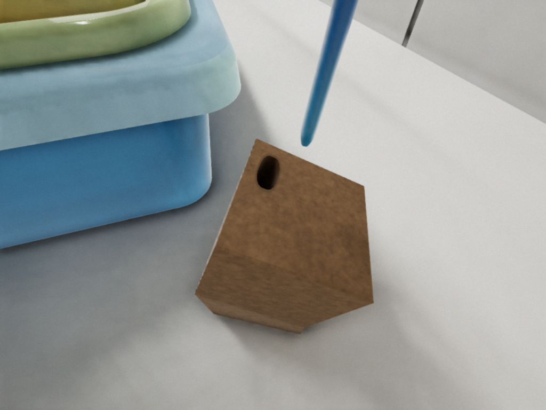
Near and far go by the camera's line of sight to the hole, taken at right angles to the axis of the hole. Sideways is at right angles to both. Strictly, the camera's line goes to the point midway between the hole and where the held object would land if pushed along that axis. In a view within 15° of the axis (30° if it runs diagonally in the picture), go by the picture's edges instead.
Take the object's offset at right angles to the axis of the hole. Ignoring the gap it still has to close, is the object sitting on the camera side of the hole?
Yes
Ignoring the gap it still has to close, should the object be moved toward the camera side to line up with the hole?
No
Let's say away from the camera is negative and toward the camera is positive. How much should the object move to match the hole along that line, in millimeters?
-5.2 mm
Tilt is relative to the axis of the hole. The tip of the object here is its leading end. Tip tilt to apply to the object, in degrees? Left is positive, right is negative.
+12.8°
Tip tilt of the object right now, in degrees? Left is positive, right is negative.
-12.8°
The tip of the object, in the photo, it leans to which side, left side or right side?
right
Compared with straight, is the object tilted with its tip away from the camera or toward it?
It's tilted with its tip away from the camera.
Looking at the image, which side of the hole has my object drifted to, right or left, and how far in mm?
Right, 4.9 mm
